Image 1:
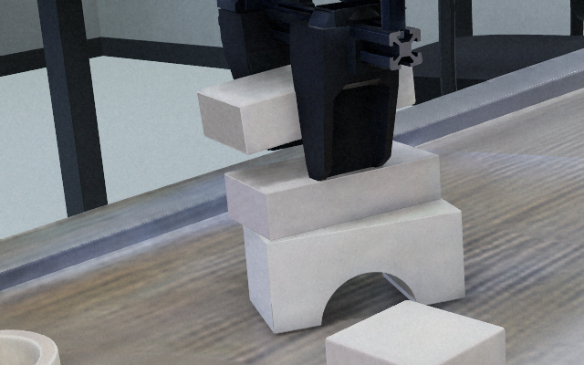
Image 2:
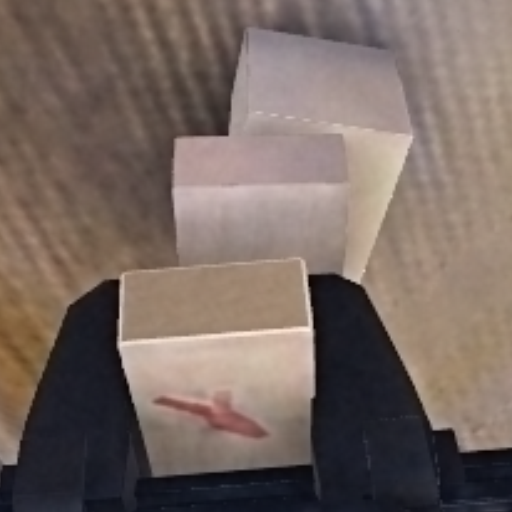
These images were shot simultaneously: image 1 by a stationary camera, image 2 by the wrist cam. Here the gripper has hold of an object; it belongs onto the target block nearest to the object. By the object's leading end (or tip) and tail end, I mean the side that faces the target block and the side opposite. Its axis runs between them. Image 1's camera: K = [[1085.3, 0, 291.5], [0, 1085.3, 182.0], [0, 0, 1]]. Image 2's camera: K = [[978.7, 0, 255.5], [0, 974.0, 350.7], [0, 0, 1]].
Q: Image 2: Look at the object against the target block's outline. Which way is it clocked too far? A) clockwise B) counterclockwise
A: B
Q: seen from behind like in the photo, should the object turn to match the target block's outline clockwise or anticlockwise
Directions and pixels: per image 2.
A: clockwise
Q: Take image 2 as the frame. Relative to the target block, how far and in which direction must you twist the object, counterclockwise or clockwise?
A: Twist it 3° clockwise.
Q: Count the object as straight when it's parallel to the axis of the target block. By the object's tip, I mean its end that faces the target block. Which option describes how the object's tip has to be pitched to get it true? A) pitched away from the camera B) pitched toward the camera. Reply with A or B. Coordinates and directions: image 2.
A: A
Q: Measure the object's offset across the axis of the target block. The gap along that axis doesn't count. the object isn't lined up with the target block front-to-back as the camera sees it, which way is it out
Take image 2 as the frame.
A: back, away from the camera
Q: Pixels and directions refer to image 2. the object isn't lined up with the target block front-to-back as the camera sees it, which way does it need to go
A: forward, toward the camera
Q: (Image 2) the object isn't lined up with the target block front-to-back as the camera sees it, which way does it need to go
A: forward, toward the camera
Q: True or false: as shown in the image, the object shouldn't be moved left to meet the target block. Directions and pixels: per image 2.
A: True
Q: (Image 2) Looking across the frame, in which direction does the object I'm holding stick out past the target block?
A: To the left.
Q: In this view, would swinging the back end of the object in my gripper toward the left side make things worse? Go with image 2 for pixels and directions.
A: No
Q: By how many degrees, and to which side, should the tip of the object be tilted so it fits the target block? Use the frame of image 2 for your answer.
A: 2° to the right
